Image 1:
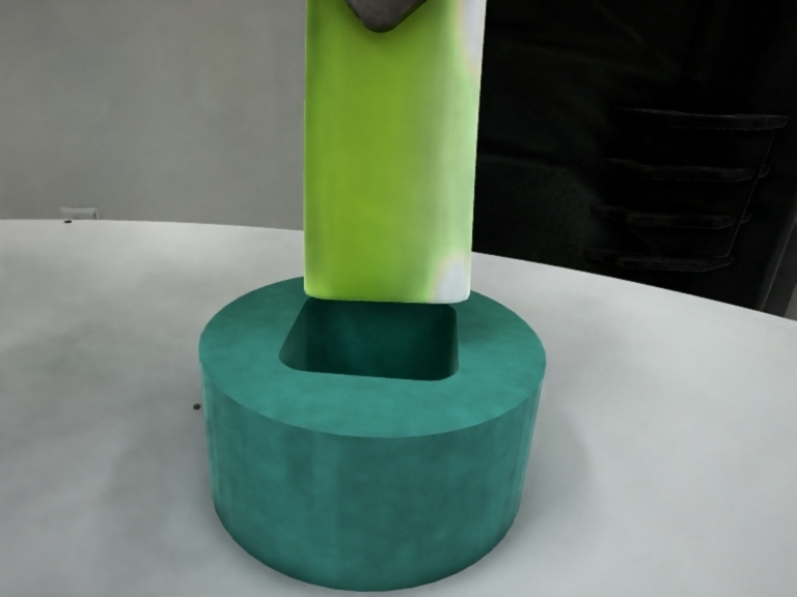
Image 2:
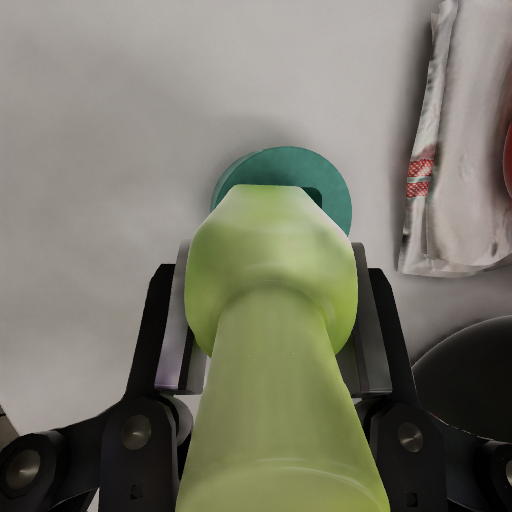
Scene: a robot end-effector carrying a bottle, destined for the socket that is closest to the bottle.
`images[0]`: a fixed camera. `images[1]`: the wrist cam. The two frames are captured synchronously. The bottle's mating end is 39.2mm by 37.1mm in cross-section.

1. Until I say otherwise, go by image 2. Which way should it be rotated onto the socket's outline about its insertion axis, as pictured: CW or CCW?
CCW

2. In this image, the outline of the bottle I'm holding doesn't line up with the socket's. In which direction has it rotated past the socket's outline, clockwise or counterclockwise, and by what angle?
Clockwise, 2°.

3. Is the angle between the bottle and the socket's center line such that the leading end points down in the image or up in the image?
up

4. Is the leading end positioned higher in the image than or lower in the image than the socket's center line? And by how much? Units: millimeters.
2.5 mm higher

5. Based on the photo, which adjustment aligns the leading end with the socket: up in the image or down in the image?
down

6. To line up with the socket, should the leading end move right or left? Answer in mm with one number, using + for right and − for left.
12.1

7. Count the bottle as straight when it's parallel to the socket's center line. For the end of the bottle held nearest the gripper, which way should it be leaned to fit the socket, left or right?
right

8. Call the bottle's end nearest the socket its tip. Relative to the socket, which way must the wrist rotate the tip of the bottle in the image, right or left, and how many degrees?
Left, 12 degrees
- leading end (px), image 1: [391, 286]
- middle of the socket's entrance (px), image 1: [375, 331]
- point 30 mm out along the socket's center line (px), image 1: [381, 202]
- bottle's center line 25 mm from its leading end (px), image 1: [394, 181]
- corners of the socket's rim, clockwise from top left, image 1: [310, 290], [455, 302], [461, 384], [270, 368]
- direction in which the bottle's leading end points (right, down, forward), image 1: [-0.02, 0.98, 0.20]
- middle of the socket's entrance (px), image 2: [285, 223]
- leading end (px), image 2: [266, 222]
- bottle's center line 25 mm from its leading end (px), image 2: [267, 238]
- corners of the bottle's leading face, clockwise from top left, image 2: [226, 183], [309, 185], [302, 257], [227, 255]
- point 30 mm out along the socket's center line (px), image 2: [306, 238]
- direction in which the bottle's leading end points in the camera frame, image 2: [0.02, -0.37, 0.93]
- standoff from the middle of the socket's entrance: 6.4 mm
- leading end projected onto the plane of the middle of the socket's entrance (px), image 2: [263, 219]
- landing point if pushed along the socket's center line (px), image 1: [390, 310]
